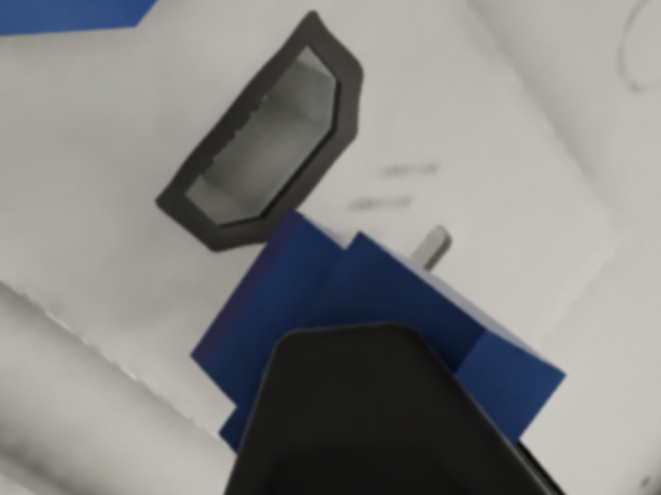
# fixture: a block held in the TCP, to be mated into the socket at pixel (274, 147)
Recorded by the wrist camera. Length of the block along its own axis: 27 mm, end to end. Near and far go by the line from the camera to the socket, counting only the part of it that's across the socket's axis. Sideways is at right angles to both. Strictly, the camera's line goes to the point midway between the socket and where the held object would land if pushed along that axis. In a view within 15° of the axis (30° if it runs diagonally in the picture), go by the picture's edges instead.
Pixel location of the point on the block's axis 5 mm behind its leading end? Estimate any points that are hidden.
(296, 323)
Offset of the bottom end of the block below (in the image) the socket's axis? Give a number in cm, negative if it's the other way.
1.20
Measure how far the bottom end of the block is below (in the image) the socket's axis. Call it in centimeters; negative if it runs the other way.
1.20
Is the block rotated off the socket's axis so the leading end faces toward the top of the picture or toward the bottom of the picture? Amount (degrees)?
4 degrees up
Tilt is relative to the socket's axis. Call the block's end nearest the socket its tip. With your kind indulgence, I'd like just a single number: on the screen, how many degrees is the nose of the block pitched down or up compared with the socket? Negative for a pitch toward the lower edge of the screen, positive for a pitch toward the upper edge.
+4°
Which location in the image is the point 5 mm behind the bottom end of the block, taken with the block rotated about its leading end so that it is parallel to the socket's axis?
(299, 319)
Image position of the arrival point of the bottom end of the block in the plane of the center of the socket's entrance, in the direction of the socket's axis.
(216, 258)
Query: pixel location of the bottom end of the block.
(267, 296)
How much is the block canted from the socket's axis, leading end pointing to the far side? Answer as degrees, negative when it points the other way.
1
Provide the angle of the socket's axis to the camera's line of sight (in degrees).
42
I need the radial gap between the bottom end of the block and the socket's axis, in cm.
1.22
